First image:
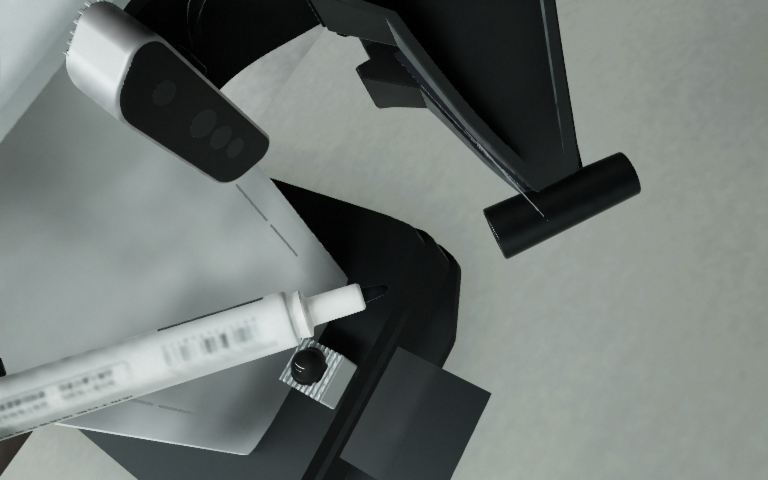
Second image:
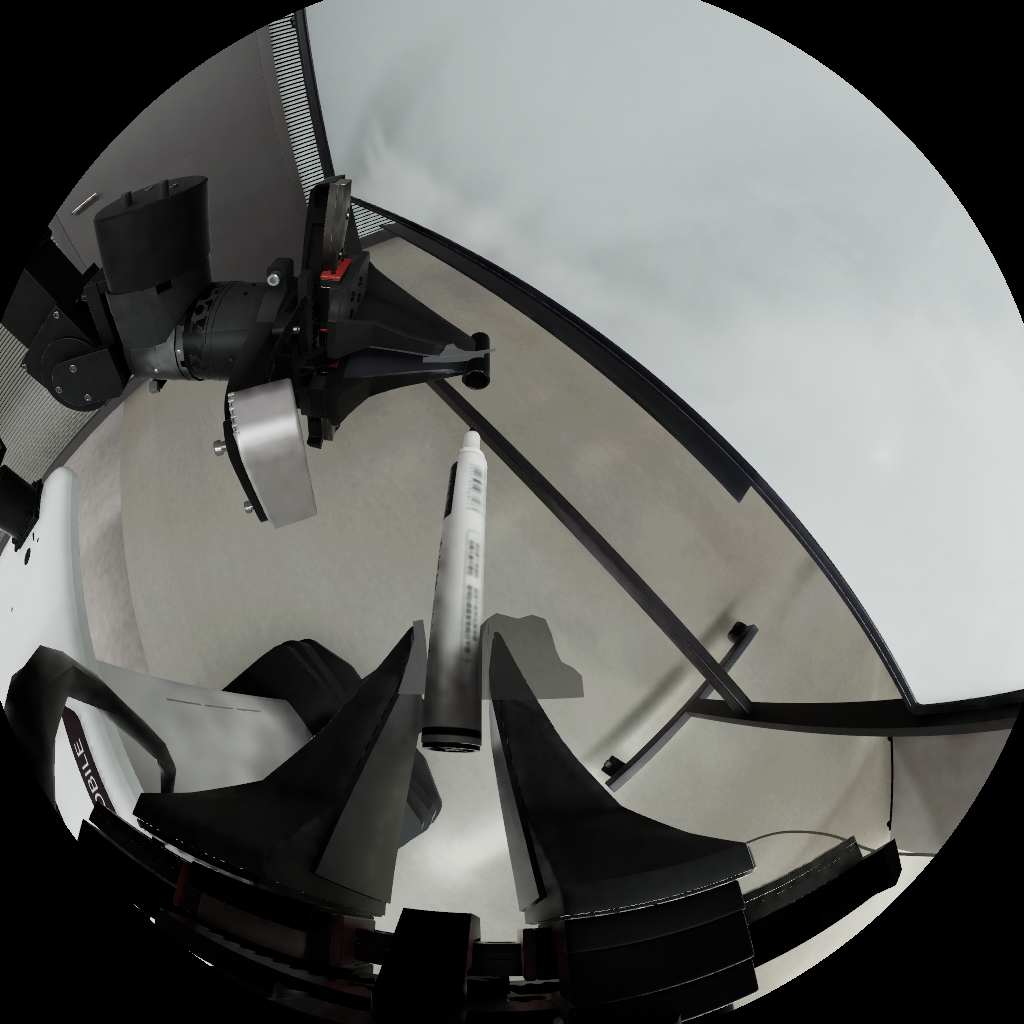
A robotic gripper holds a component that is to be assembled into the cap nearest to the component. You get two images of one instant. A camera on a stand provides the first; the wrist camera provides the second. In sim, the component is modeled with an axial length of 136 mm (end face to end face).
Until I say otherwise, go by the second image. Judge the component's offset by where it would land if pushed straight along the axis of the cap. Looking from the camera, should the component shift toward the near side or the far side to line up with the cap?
Near side
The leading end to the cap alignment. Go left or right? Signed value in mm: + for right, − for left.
-0.1
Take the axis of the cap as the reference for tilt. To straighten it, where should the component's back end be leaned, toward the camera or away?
It should be leaned away from the camera.
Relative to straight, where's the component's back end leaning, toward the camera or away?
It's leaning toward the camera.
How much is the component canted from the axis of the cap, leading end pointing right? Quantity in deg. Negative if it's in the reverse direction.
1
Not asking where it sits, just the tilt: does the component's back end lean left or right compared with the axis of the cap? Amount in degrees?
1 degree left
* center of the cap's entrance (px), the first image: (494, 234)
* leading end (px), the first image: (388, 287)
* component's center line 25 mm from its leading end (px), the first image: (297, 315)
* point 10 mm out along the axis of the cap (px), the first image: (458, 251)
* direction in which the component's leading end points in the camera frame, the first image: [0.95, -0.29, 0.07]
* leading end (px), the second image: (473, 427)
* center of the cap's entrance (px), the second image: (476, 380)
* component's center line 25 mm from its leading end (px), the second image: (469, 461)
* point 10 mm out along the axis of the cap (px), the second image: (475, 393)
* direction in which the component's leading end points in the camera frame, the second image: [-0.02, -0.74, 0.67]
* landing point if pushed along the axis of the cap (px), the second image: (476, 382)
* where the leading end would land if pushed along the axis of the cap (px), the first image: (495, 237)
